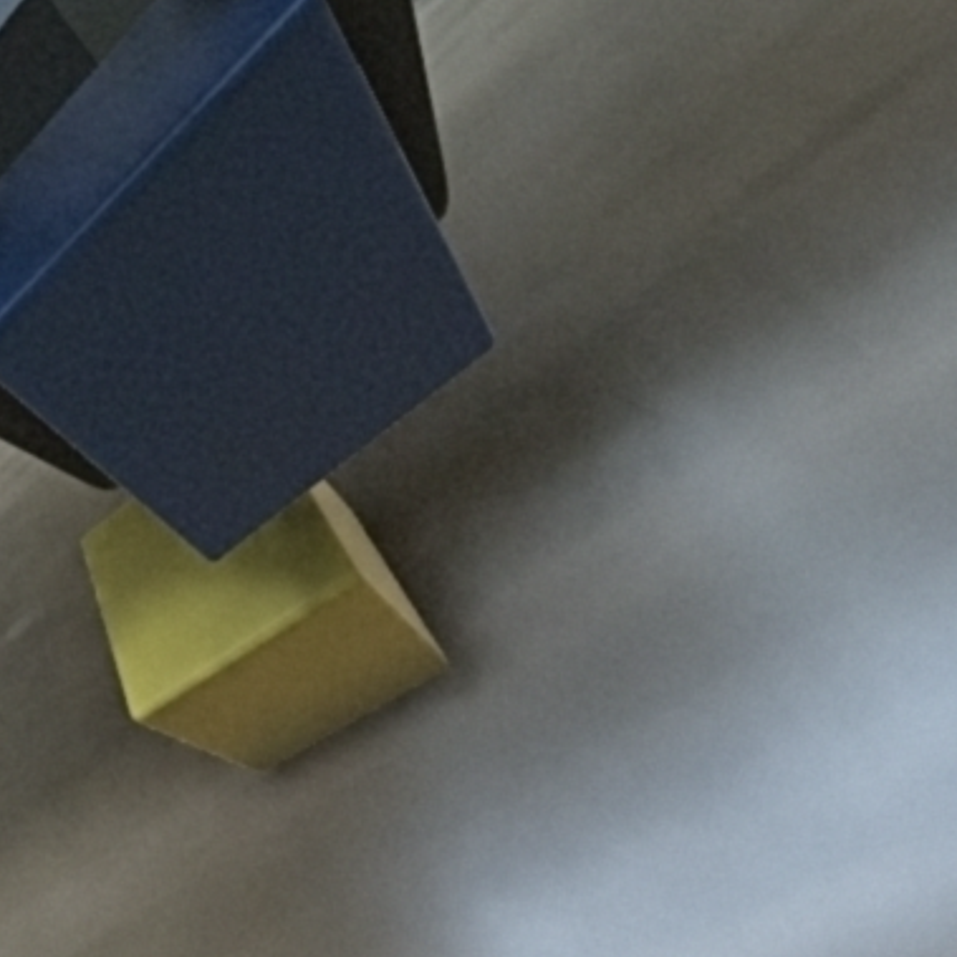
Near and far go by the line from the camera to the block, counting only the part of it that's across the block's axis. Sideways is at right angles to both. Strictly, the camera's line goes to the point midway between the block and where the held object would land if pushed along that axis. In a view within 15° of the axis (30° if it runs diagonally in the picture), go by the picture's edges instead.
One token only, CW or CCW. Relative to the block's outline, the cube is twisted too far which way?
CCW
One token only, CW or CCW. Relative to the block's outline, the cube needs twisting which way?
CW
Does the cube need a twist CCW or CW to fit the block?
It needs a 3° twist CW.
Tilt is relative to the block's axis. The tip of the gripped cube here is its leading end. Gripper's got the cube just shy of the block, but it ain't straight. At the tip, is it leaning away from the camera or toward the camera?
Toward
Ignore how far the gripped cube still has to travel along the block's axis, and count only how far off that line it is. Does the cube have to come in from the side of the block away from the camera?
No
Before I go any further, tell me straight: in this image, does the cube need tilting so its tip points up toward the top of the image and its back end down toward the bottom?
Yes
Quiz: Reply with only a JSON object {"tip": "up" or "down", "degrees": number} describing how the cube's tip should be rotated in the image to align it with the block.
{"tip": "up", "degrees": 2}
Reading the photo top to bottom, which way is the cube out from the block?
Toward the top
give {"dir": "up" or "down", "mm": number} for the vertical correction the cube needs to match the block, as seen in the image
{"dir": "down", "mm": 17.1}
